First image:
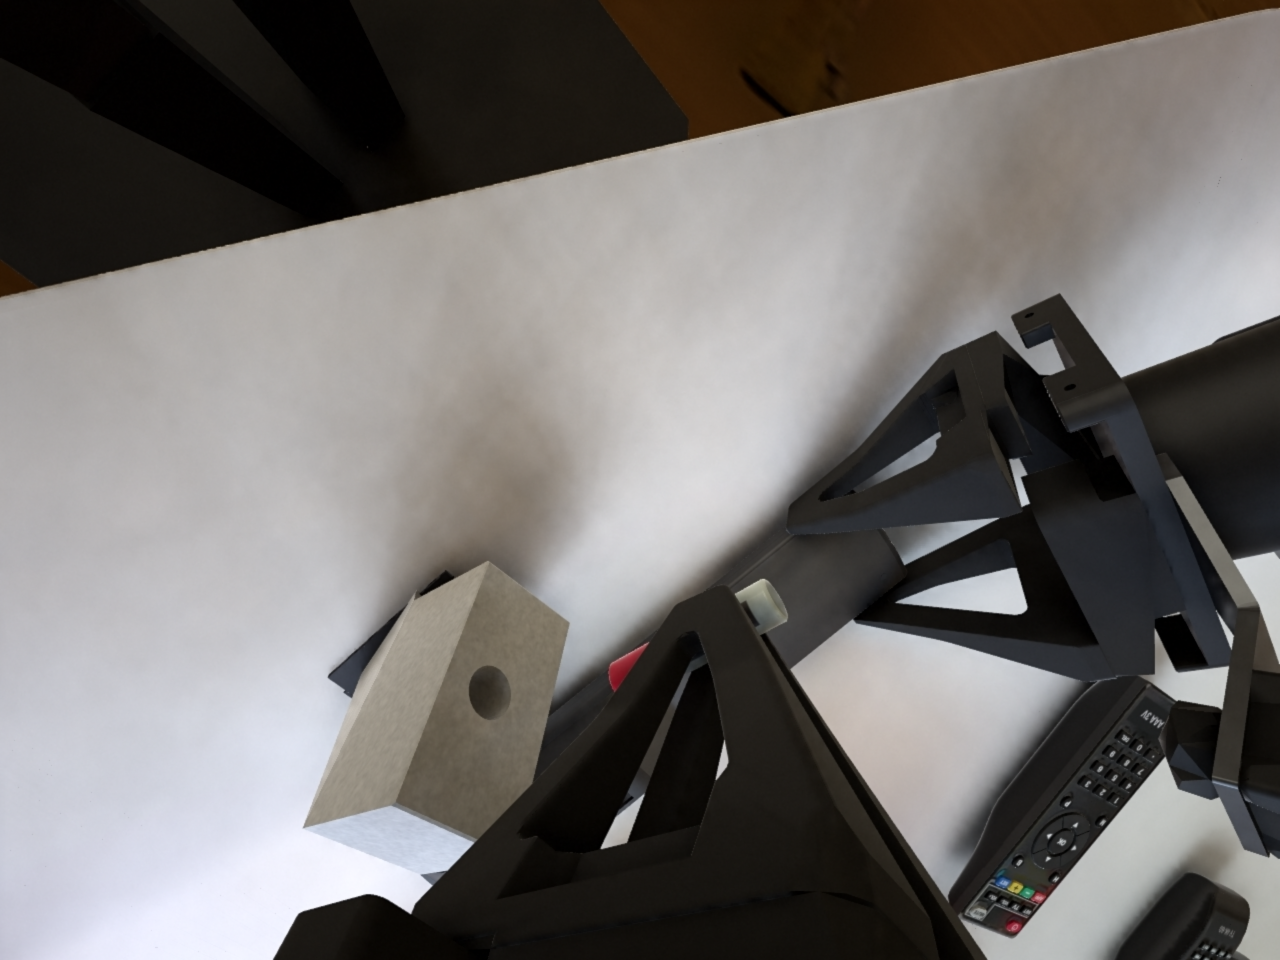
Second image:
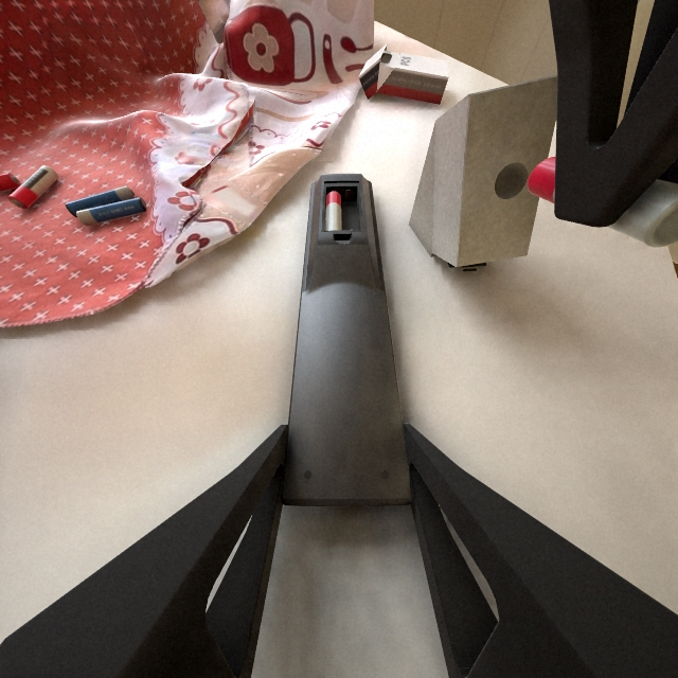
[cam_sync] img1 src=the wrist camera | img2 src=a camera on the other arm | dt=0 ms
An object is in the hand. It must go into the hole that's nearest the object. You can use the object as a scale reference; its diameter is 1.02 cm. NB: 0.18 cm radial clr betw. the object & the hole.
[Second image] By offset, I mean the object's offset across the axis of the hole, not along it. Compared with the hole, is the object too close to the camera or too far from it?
Too close

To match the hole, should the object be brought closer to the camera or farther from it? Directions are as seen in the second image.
Farther

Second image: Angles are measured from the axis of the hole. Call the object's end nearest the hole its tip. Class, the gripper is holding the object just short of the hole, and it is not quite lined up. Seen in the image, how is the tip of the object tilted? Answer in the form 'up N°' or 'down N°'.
up 13°
